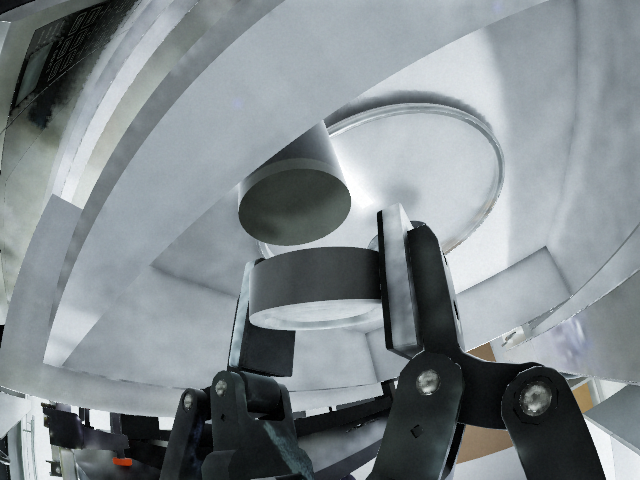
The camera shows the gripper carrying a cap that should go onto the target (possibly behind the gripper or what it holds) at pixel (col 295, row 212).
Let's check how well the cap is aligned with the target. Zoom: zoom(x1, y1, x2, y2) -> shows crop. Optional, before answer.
zoom(130, 90, 430, 390)
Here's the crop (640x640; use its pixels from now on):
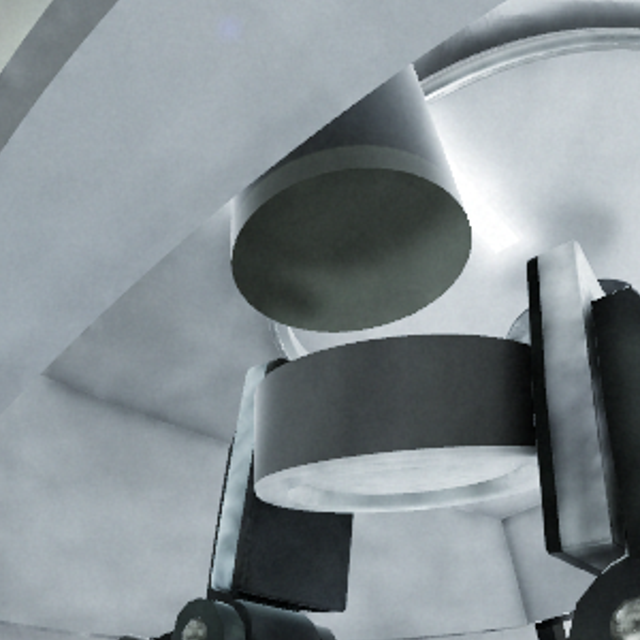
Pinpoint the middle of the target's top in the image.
(353, 262)
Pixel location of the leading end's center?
(407, 395)
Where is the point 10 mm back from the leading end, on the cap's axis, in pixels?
(414, 468)
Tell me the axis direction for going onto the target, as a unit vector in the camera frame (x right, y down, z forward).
[-0.19, -0.80, 0.57]
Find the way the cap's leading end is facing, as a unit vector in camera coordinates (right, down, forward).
[-0.08, -0.90, 0.43]
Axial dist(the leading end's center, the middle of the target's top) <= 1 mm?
no
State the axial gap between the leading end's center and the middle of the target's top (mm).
28.1 mm
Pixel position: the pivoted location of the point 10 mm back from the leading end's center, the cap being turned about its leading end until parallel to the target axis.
(422, 464)
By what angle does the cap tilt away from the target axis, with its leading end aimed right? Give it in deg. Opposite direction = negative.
7
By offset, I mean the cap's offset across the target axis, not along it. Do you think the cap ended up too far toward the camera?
Yes
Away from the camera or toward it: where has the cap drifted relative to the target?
Toward it
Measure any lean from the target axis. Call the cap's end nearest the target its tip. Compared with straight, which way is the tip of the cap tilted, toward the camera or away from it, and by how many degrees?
Toward the camera, 9°
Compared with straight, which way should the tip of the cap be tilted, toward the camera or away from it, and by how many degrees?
Away from the camera, 9°
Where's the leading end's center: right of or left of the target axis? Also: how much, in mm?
right, 4.0 mm
